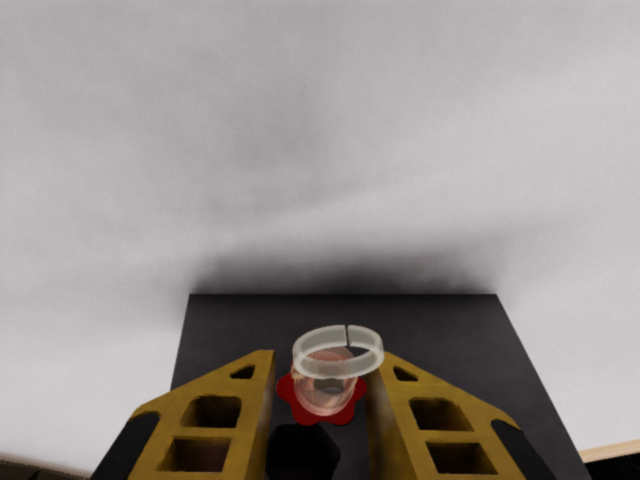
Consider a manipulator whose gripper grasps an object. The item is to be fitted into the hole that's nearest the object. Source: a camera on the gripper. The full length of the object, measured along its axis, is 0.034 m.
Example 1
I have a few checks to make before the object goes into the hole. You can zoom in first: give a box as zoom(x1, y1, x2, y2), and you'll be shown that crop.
zoom(180, 180, 480, 480)
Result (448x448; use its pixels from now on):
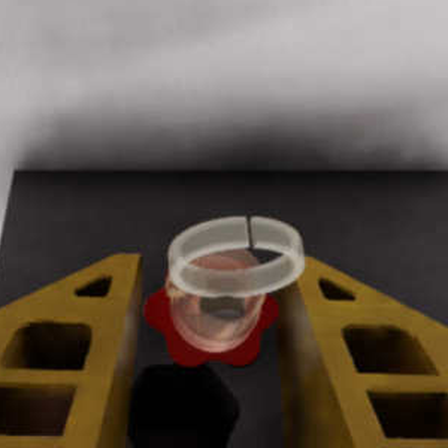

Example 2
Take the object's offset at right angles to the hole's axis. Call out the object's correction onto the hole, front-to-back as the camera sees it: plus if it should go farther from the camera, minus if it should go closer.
-7 mm

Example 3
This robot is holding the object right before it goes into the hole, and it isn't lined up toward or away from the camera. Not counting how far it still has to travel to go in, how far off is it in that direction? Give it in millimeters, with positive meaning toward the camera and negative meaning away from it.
-7 mm

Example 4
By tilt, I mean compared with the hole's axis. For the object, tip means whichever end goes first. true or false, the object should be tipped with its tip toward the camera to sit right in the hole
true

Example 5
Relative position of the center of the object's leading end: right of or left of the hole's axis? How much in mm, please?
right, 3 mm

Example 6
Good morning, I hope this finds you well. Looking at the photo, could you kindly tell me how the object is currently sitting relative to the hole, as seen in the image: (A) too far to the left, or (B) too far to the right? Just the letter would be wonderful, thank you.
B

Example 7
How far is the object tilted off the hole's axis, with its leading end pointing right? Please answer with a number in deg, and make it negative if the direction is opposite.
-6
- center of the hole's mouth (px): (179, 411)
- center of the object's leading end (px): (210, 314)
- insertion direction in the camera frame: [-0.09, 0.75, 0.65]
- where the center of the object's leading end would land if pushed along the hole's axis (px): (198, 382)
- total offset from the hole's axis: 7 mm
